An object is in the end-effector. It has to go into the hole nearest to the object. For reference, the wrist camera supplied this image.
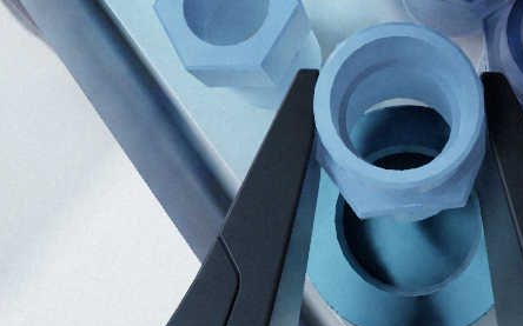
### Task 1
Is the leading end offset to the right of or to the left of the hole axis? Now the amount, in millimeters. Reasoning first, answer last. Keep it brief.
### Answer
Leading end at (401, 151), hole at (407, 218)
Gap along the axis ≈ 7.9 mm
Pushed straight in, it lands at (402, 155)
Its miss has a component of 3.4 px to the left
Scale that way ≈ 4.29 px/mm
Offset = 3.4 / 4.29 = 0.8 mm
Answer: Left, 0.8 mm
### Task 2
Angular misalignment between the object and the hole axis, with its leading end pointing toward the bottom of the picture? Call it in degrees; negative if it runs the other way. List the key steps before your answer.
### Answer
Leading end at (401, 151)
50 mm back along its center line: (398, 108)
If it were straight, that would be at (393, 121)
The difference has a component of 12.5 px toward the top of the picture
At about 6.26 px/mm, that's 12.5 / 6.26 = 2.0 mm
Its tail end leans asin(2.0 / 50) = 2° that way, so its leading end points toward the bottom of the picture
Answer: 2
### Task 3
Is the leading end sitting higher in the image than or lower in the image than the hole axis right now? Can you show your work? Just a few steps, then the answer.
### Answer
Leading end at (401, 151), hole at (407, 218)
Gap along the axis ≈ 7.9 mm
Pushed straight in, it lands at (402, 155)
Its miss has a component of 63.4 px toward the top of the picture
Scale that way ≈ 4.37 px/mm
Offset = 63.4 / 4.37 = 14.5 mm
Answer: Higher
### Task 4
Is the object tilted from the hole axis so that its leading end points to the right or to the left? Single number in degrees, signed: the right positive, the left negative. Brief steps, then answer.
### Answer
Leading end at (401, 151)
50 mm back along its center line: (398, 108)
If it were straight, that would be at (393, 121)
The difference has a component of 4.8 px to the right
At about 6.31 px/mm, that's 4.8 / 6.31 = 0.8 mm
Its tail end leans asin(0.8 / 50) = 1° that way, so its leading end points to the left
Answer: -1
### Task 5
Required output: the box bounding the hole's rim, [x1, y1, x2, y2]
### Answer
[335, 145, 481, 295]
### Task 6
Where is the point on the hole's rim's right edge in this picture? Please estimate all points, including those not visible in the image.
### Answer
(482, 218)
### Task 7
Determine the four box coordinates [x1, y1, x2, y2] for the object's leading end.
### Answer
[334, 85, 470, 222]
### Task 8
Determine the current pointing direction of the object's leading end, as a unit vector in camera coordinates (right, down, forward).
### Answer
[0.10, 0.30, 0.95]
